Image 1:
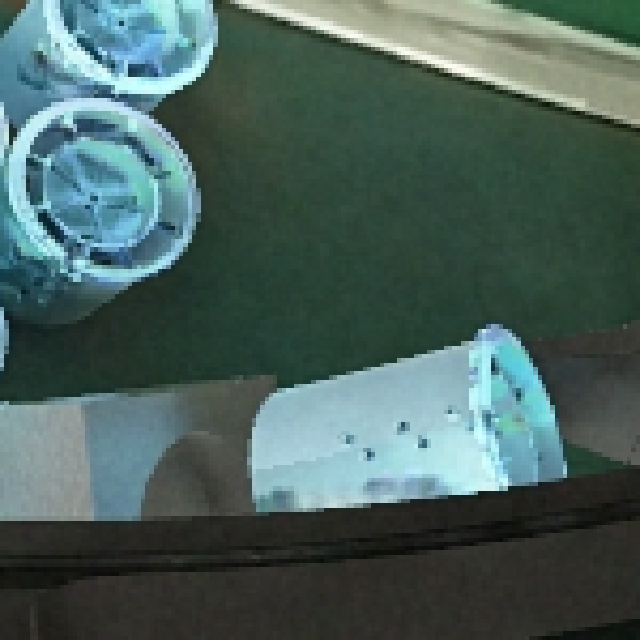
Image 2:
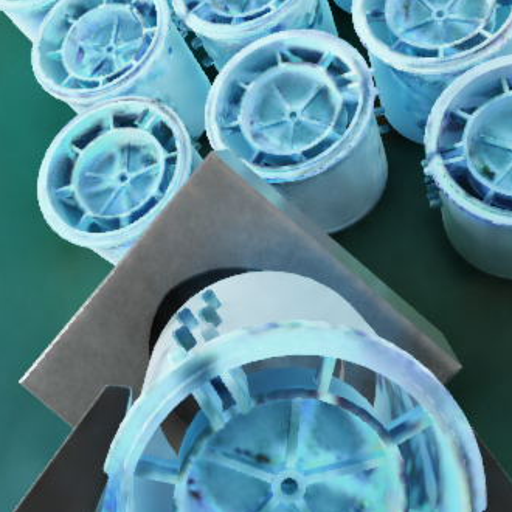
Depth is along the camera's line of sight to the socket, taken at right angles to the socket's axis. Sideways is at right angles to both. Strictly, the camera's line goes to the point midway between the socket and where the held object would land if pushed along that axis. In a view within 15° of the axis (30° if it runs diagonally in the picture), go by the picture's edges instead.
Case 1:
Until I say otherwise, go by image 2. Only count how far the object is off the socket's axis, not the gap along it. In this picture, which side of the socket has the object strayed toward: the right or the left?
It has strayed toward the right.

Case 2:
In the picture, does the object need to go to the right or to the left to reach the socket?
It needs to go to the left.

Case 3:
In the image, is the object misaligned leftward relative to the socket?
No

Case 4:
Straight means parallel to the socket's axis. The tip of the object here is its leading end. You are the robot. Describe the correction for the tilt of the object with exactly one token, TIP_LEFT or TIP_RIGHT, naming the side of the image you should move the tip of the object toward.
TIP_RIGHT

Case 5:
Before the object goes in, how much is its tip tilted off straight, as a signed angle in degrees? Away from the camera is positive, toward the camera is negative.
+3.4°

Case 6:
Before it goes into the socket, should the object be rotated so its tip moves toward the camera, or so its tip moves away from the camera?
It should be rotated so its tip moves toward the camera.

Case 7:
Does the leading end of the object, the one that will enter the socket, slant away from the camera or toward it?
away

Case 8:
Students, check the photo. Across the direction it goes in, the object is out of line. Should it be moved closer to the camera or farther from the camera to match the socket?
Farther

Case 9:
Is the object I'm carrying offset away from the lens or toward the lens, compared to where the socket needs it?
It's offset toward the lens.

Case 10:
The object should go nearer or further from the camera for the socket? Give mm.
Further, 8 mm.
